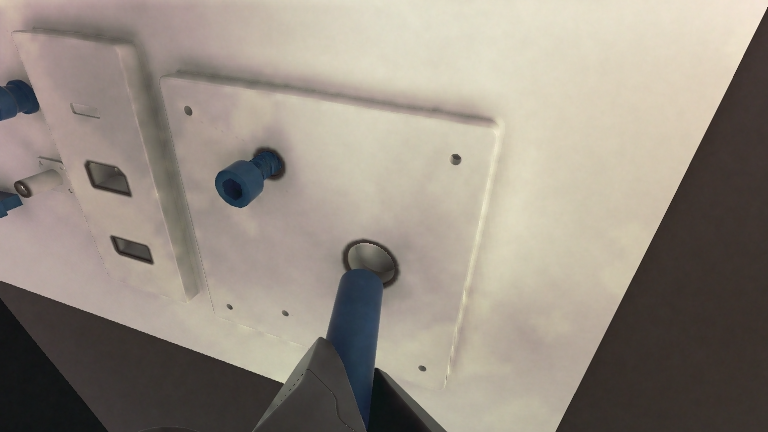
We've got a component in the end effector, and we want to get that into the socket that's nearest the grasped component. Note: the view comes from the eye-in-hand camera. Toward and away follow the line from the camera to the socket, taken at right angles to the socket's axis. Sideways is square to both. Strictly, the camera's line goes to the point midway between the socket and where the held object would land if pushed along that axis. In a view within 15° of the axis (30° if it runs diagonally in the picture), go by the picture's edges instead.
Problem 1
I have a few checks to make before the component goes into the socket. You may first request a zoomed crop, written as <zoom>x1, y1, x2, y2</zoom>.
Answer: <zoom>260, 200, 460, 400</zoom>
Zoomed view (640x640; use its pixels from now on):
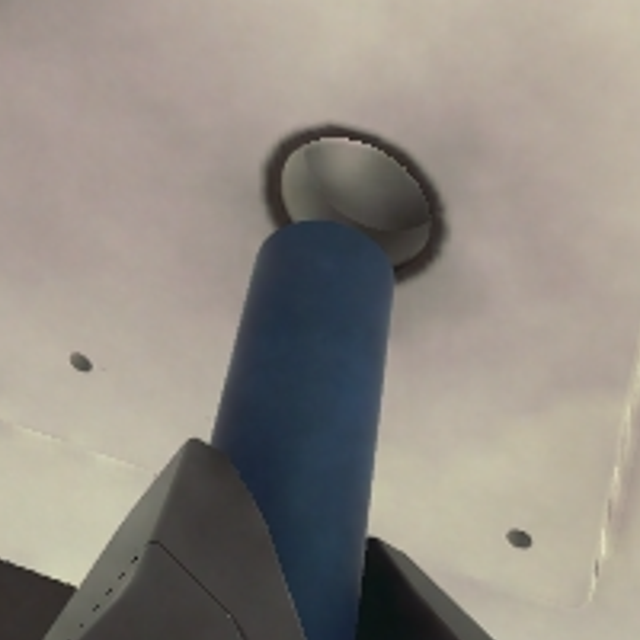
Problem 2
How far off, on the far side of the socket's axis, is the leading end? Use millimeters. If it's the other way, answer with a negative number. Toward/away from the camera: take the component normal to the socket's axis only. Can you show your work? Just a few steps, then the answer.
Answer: Leading end at (325, 272), socket at (352, 208)
Gap along the axis ≈ 6.1 mm
Pushed straight in, it lands at (345, 238)
Its miss has a component of 29.5 px away from the camera
Scale that way ≈ 6.6 px/mm
Offset = 29.5 / 6.6 = 4.5 mm
Final answer: +4.5
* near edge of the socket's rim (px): (384, 153)
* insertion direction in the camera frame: [0.32, -0.48, 0.82]
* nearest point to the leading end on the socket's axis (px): (332, 241)
